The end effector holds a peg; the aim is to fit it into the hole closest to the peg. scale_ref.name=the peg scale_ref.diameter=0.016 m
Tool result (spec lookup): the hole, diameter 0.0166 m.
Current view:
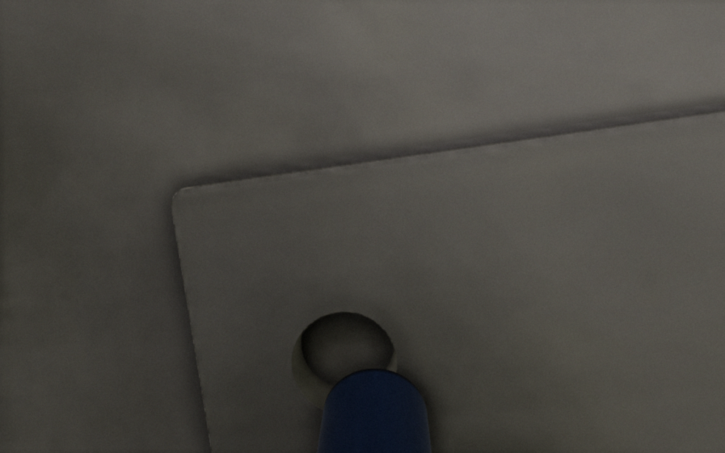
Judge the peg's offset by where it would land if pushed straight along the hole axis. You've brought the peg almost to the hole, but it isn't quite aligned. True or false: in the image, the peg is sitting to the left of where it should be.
False

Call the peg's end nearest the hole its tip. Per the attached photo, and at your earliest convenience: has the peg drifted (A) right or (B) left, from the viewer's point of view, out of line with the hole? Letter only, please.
A

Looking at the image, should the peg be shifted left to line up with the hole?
Yes

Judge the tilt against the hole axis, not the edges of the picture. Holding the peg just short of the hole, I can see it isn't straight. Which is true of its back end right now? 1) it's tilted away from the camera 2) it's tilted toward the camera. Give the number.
1

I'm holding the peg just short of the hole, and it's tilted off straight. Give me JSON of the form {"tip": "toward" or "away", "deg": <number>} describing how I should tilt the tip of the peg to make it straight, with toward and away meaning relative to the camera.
{"tip": "away", "deg": 11}

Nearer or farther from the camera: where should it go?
nearer

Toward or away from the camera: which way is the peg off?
Away from the camera
